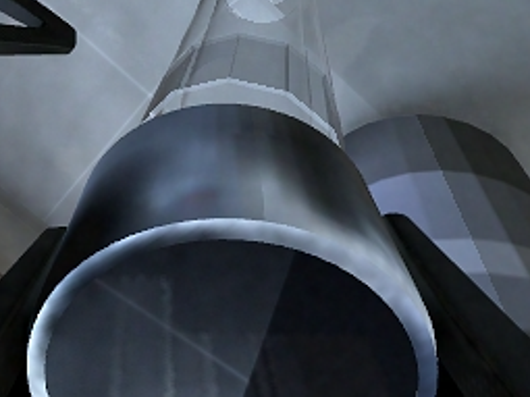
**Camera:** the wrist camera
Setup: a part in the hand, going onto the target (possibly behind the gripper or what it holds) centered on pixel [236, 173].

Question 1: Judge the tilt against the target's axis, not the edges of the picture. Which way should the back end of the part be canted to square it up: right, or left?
It should be canted left.
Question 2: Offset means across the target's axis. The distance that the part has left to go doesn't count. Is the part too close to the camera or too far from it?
Too close
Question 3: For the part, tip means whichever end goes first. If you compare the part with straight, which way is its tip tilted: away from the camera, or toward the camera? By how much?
Away from the camera, 6 degrees
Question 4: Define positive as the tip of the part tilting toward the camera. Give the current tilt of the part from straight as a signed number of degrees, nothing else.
-6
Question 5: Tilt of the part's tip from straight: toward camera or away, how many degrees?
Away, 6°
